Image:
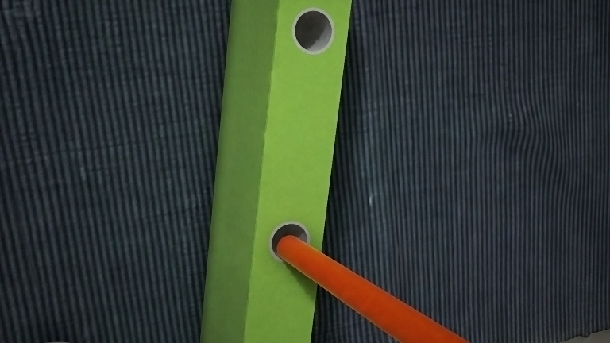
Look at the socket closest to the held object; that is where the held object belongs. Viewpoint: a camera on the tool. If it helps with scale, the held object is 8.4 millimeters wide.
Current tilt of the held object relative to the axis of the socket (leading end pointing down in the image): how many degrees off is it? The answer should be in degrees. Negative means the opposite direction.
1

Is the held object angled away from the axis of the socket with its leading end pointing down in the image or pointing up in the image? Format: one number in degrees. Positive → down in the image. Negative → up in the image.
1

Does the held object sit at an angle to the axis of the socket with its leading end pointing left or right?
Left

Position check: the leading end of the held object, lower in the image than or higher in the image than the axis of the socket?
Lower

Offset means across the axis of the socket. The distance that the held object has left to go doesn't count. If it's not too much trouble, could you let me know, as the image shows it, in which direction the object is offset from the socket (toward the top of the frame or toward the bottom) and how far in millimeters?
Toward the bottom of the frame, 1.3 mm

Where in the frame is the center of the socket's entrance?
(289, 242)

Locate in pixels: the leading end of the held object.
(288, 247)

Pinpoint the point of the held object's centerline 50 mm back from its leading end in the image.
(365, 298)

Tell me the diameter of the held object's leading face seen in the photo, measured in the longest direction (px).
25 px

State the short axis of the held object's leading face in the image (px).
22 px

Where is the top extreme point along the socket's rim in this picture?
(289, 224)

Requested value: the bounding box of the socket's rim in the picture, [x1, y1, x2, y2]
[271, 224, 307, 260]

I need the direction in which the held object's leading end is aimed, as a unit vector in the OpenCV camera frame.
[-0.43, -0.16, 0.89]

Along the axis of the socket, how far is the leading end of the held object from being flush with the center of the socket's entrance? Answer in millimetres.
1.1 mm

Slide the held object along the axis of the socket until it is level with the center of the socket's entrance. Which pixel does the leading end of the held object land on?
(287, 246)
